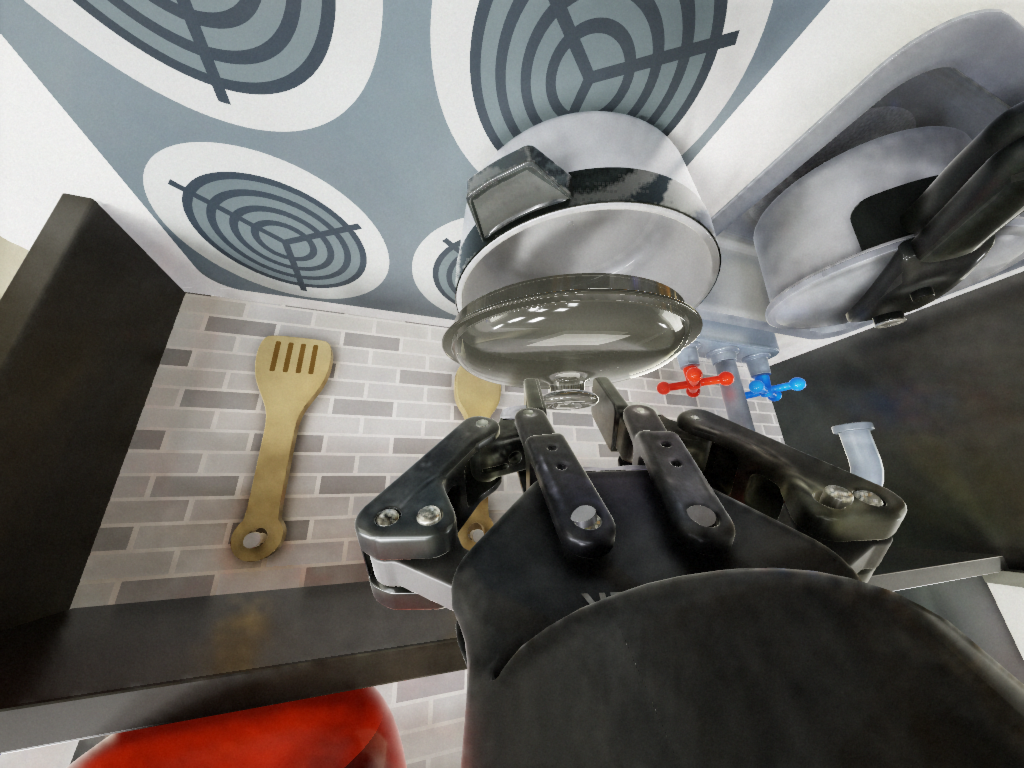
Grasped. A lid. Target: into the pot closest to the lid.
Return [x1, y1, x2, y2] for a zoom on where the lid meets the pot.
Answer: [340, 0, 870, 530]
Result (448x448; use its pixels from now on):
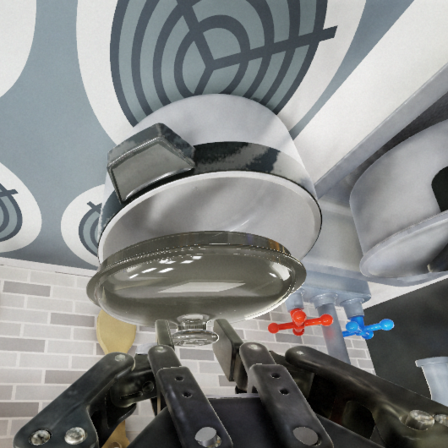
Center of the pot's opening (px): (202,259)
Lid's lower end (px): (189,279)
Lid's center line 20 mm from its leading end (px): (191,311)
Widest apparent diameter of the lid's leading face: 197 px
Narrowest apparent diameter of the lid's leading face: 74 px
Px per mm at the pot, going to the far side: 0.9
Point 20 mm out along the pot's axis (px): (205,289)
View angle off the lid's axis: 69.1 deg
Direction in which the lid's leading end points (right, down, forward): [-0.02, -0.98, 0.21]
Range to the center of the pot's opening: 17.6 cm
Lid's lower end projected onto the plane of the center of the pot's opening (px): (187,265)
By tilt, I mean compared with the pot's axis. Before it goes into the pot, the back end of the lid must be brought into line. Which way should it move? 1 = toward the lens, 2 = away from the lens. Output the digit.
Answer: 1
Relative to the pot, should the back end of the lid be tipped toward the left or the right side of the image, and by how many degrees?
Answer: Toward the right side, 1.8 degrees
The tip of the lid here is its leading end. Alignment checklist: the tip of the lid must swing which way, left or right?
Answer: left
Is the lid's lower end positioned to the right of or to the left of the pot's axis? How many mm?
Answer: 9 mm left
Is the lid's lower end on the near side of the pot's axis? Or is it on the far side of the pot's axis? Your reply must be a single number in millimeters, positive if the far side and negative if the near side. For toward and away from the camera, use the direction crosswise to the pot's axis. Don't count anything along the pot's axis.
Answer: +5
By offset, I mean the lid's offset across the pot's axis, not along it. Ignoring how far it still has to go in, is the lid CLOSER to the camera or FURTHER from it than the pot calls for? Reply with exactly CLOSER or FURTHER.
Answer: FURTHER
